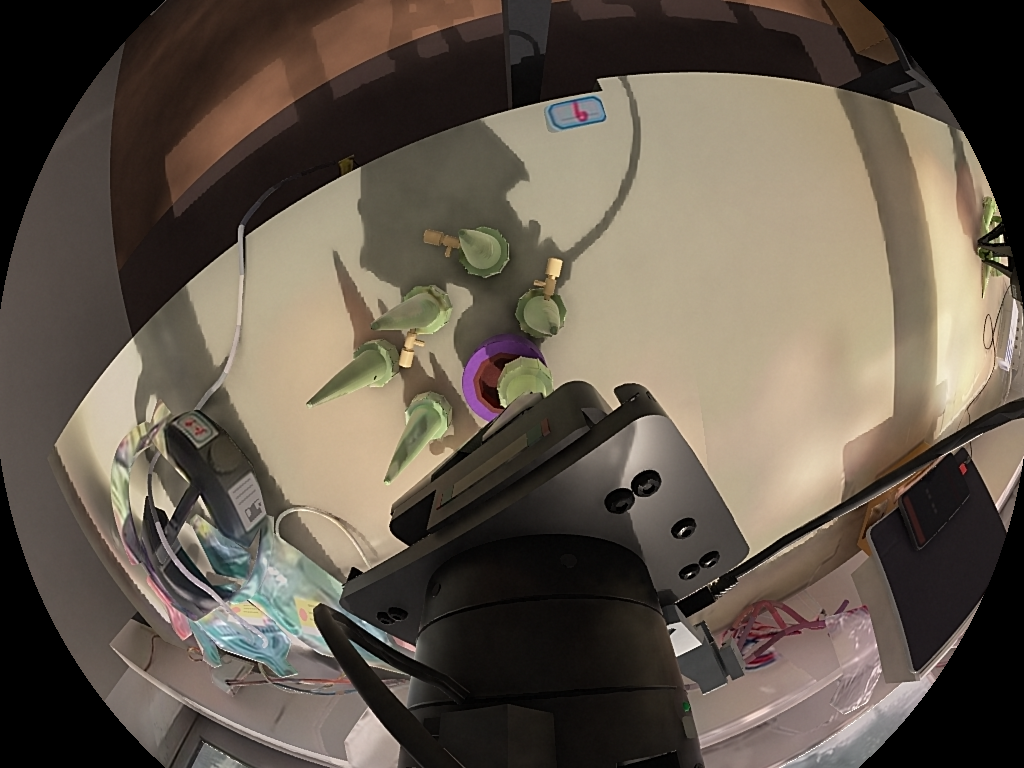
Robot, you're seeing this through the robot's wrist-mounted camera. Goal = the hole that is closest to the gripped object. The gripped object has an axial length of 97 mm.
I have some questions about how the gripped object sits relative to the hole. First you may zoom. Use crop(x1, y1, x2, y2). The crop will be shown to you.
crop(430, 300, 610, 480)
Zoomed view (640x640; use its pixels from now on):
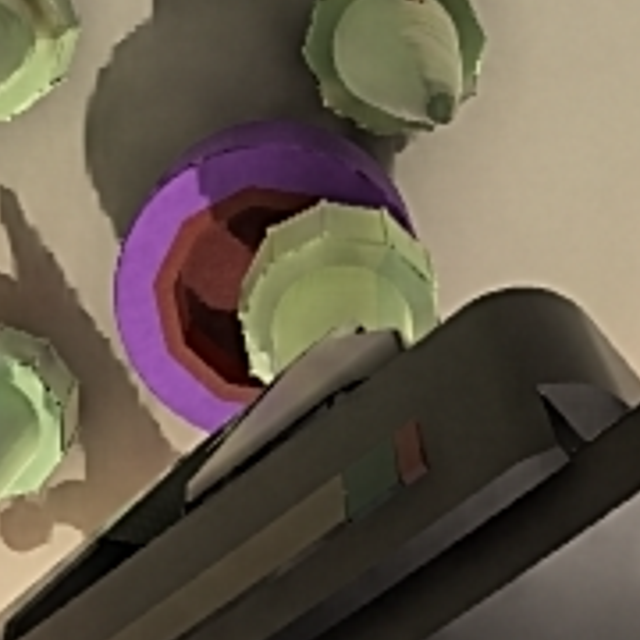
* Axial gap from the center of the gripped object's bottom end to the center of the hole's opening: 4.6 mm
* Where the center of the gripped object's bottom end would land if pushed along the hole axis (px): (339, 283)
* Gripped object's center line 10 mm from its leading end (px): (341, 315)
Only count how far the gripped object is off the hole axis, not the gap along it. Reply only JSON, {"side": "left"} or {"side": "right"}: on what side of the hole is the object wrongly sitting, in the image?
{"side": "right"}
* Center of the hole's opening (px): (270, 300)
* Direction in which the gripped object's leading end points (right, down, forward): [0.01, -0.39, 0.92]
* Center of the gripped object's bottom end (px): (339, 291)
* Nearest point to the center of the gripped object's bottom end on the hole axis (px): (269, 308)
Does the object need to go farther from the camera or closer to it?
Farther from the camera, by 3.3 mm.
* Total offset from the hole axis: 12.0 mm
